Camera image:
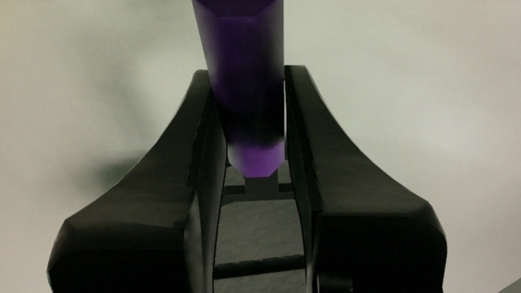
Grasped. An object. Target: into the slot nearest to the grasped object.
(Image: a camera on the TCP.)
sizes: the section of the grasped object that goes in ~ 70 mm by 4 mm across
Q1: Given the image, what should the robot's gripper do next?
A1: Tilt the object's back end 5 degrees away from the camera, pivoting on its leading end. Turn it 5 degrees counterclockwise, as seen from its back end. Move the object 12.9 mm towards the camera. Then push it straight in.
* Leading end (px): (267, 236)
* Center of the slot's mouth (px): (271, 265)
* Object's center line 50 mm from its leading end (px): (264, 207)
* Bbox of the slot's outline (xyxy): [194, 248, 348, 282]
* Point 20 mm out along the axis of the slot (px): (270, 252)
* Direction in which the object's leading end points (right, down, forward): [-0.01, 0.28, 0.96]
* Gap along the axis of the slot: 5.4 mm
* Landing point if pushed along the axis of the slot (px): (267, 239)
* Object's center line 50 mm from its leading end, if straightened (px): (265, 196)
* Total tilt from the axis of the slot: 5 degrees
